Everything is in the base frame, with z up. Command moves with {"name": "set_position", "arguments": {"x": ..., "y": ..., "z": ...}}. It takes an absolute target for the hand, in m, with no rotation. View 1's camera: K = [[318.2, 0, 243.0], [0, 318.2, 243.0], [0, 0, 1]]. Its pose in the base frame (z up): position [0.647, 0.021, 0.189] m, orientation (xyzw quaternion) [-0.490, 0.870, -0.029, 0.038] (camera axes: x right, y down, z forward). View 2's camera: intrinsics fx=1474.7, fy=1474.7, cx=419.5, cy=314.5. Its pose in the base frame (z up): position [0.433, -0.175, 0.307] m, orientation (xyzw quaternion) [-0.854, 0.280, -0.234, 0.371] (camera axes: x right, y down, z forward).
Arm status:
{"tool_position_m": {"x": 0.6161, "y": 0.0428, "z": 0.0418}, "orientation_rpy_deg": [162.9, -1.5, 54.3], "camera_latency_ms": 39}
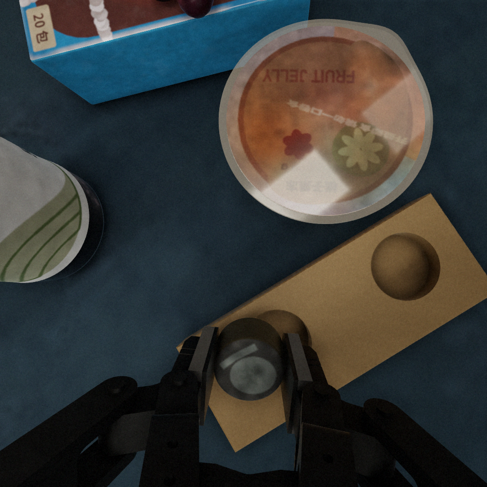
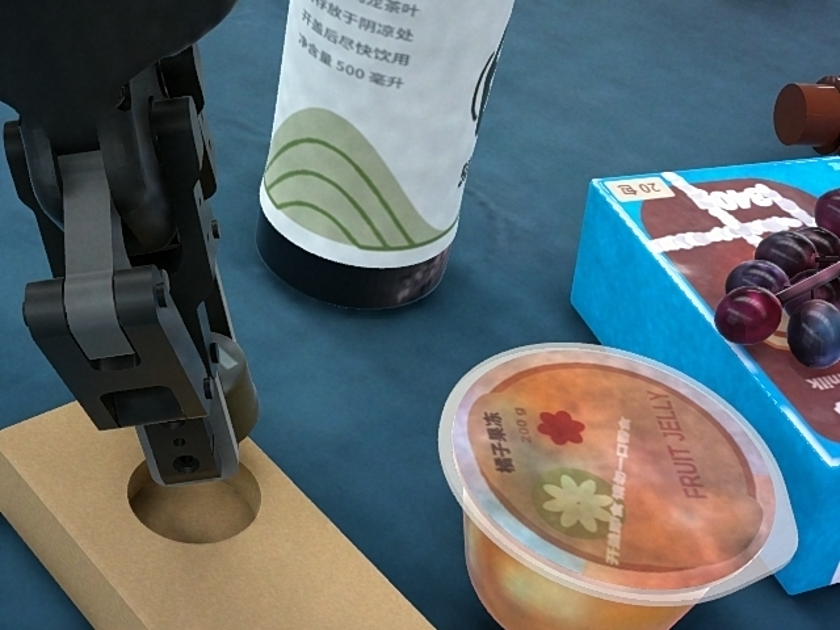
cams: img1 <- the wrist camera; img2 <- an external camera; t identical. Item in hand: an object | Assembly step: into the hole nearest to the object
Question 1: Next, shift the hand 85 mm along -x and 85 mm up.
{"name": "set_position", "arguments": {"x": 0.5311, "y": 0.0428, "z": 0.1268}}
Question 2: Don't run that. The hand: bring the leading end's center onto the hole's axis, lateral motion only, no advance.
{"name": "set_position", "arguments": {"x": 0.6077, "y": 0.0316, "z": 0.0418}}
